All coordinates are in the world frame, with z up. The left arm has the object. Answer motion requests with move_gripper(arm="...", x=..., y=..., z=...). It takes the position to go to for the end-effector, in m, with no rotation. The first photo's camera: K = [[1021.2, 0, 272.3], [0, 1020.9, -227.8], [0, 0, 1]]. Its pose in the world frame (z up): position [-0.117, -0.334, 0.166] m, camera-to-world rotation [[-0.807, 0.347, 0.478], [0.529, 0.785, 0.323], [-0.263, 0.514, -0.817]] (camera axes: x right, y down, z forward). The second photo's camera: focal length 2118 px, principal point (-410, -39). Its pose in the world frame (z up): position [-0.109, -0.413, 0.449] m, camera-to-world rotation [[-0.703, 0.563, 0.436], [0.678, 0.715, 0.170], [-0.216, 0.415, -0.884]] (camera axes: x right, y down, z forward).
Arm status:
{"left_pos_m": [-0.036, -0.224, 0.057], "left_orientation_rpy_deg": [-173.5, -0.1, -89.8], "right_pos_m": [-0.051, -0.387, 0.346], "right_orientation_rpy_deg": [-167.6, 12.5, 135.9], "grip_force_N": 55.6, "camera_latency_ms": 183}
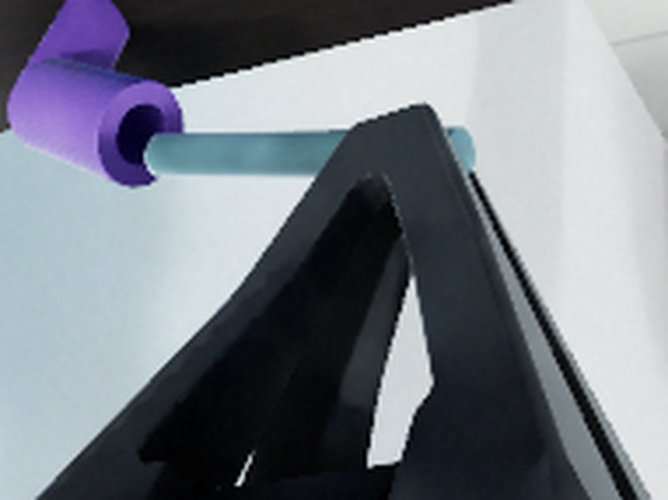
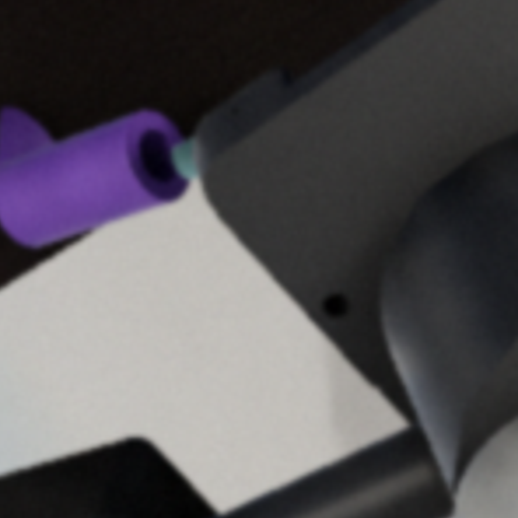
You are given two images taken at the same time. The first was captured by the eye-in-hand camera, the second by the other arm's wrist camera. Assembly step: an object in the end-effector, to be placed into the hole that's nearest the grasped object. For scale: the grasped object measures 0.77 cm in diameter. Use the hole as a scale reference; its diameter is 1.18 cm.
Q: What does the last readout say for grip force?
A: 55.6 N
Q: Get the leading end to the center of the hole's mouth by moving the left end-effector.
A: move_gripper(arm="left", x=-0.032, y=-0.227, z=0.054)
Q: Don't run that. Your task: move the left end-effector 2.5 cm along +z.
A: move_gripper(arm="left", x=-0.036, y=-0.224, z=0.082)
